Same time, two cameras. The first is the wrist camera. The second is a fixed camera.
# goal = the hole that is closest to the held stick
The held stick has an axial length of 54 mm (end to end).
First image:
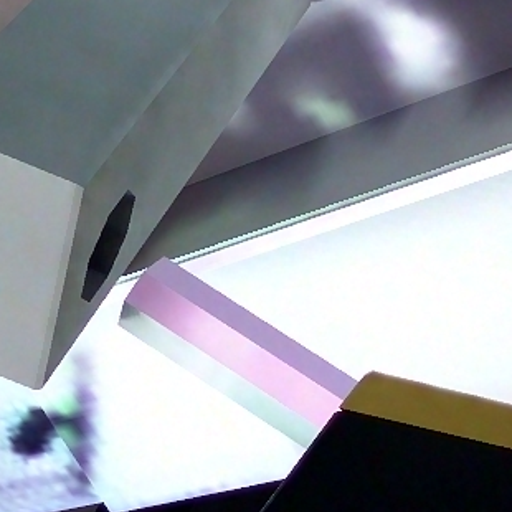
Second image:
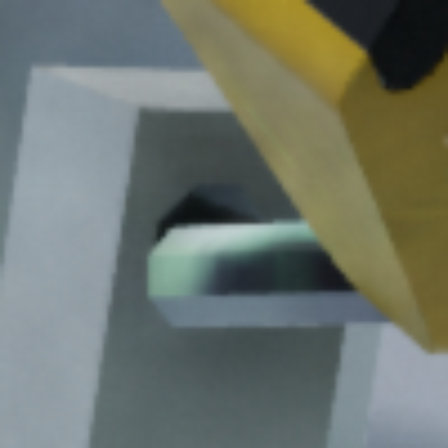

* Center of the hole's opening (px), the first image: [108, 246]
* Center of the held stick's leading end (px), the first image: [145, 293]
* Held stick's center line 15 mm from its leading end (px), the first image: [281, 381]
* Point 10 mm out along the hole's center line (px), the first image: [214, 289]
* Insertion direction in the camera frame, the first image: [-0.93, -0.38, -0.01]
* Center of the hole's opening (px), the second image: [209, 251]
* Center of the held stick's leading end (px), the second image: [189, 277]
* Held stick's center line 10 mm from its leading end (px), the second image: [268, 274]
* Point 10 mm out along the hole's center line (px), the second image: [287, 283]
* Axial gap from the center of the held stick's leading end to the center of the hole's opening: 4.0 mm
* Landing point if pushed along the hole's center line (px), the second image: [158, 264]
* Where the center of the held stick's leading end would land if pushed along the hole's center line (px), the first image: [105, 277]
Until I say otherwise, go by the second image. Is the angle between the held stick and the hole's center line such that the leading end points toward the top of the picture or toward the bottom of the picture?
Down
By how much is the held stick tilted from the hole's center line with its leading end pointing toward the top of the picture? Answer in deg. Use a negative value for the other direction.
-13.8
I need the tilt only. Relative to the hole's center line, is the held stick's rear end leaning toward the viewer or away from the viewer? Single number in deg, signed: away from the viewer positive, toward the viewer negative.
-5.3
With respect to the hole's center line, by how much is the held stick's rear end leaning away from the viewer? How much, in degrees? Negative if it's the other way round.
-5.3
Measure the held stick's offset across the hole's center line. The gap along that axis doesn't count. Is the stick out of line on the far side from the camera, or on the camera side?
On the camera side, 4.0 mm.
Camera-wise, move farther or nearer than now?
Farther
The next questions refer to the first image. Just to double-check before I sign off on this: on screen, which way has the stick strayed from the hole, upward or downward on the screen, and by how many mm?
Downward, 2.7 mm
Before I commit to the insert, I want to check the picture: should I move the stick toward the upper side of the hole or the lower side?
Move it toward the upper side in the picture.
